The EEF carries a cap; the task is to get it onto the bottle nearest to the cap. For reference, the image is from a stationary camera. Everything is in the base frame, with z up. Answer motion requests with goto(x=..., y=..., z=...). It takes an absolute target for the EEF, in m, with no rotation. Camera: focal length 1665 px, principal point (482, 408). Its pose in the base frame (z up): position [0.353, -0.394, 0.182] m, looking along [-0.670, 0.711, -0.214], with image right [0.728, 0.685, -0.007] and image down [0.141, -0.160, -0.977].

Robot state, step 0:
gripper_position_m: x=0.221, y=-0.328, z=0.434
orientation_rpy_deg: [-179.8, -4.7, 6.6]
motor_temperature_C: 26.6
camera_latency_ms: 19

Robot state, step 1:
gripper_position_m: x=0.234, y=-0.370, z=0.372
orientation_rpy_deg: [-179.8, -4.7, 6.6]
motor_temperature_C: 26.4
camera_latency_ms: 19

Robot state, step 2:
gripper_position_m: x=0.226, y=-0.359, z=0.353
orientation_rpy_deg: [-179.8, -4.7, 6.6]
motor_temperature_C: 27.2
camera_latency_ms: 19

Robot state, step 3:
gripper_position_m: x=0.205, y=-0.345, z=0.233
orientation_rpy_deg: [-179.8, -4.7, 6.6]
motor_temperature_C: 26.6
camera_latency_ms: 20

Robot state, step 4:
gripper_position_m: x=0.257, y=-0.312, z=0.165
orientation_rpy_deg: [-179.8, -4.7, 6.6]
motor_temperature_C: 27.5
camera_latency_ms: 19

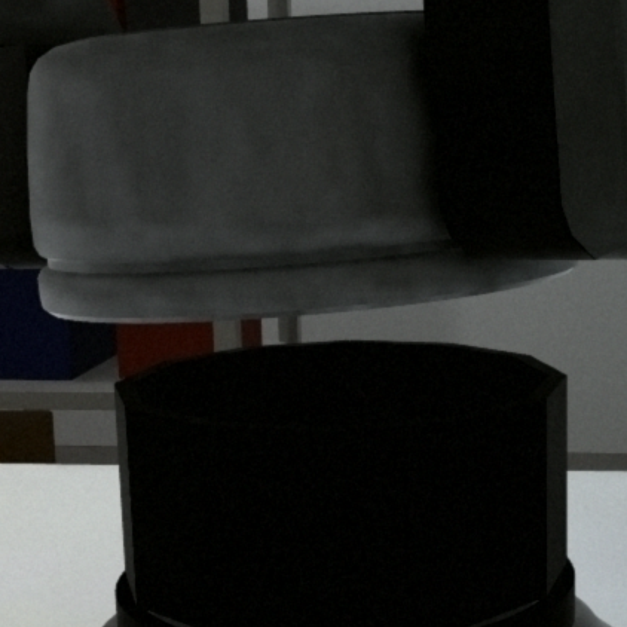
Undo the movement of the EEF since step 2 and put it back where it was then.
goto(x=0.226, y=-0.359, z=0.353)
